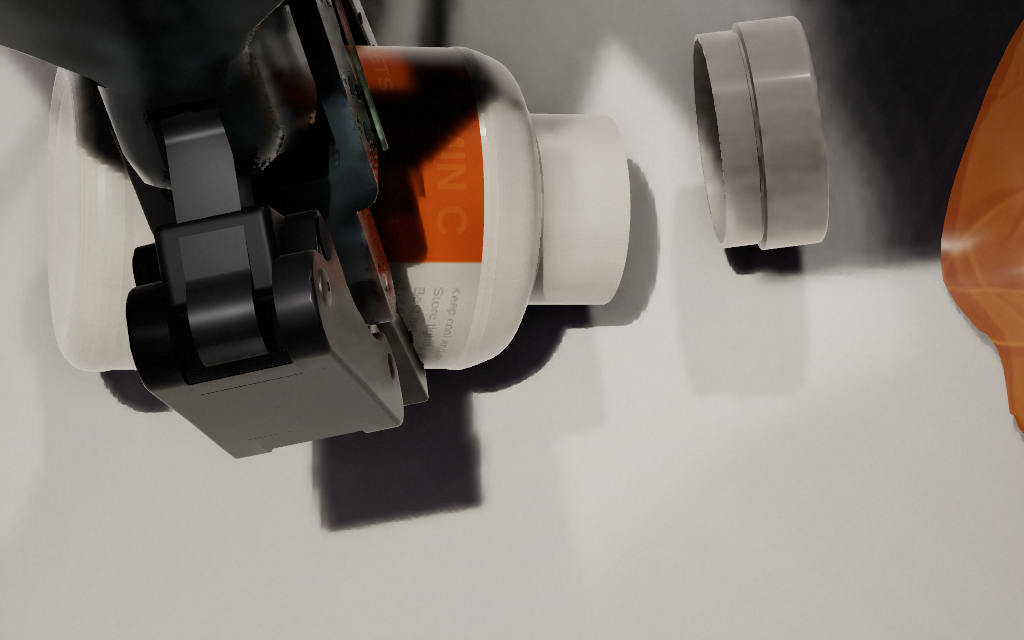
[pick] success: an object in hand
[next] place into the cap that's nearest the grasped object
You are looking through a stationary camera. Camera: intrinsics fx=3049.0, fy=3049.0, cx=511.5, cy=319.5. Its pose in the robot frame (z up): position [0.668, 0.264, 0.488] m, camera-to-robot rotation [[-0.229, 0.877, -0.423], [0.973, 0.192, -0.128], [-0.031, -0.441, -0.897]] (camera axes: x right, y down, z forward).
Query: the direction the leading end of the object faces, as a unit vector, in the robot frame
[-0.33, 0.91, -0.26]

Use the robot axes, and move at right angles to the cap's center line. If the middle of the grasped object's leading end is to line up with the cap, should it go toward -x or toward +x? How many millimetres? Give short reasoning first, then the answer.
Move toward the bottom of the picture ≈ -9.4 mm, along [0.82, 0.31, -0.48]
Move away from the viewer ≈ -0.1 mm, along [-0.45, -0.17, -0.88]
x: -9.4 × 0.82 + -0.1 × -0.45 = -7.7 mm
=> -x, 7.7 mm

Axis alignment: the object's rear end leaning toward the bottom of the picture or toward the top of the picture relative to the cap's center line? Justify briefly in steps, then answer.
Leading end at (602, 209)
50 mm back along its center line: (318, 207)
If it were straight, that would be at (315, 246)
The difference has a component of 38.5 px toward the top of the picture
At about 5.88 px/mm, that's 38.5 / 5.88 = 6.5 mm
Its rear end leans asin(6.5 / 50) = 7° that way, so its leading end points toward the bottom of the picture
=> Up

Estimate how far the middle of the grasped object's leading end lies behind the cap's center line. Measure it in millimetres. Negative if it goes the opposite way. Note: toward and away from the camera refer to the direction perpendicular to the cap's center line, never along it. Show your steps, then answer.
Leading end at (602, 209), cap at (709, 141)
Gap along the axis ≈ 19.7 mm
Pushed straight in, it lands at (715, 195)
Its miss has a component of 0.1 px away from the viewer
Scale that way ≈ 0.57 px/mm
Offset = 0.1 / 0.57 = 0.2 mm
=> 0.2

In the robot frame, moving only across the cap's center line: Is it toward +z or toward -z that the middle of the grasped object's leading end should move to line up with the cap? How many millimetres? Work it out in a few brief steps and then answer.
Move toward the bottom of the picture ≈ -9.4 mm, along [0.82, 0.31, -0.48]
Move away from the viewer ≈ -0.1 mm, along [-0.45, -0.17, -0.88]
z: -9.4 × -0.48 + -0.1 × -0.88 = 4.6 mm
=> +z, 4.6 mm

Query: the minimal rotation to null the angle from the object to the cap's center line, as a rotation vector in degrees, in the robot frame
[14, 5, 0]

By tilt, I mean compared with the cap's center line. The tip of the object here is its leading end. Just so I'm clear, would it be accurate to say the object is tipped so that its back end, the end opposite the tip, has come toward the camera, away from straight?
Yes

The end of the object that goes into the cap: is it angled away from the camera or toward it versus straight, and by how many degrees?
Away from the camera, 13°

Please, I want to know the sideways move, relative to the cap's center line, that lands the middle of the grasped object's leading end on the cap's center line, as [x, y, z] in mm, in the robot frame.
[-7.7, -2.9, 4.6]
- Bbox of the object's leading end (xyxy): [576, 115, 630, 304]
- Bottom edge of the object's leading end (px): (602, 304)
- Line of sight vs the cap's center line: 84°
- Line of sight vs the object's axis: 74°
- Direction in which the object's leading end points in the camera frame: [0.97, 0.00, 0.25]
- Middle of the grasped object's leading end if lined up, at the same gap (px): (596, 155)
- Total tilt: 15°
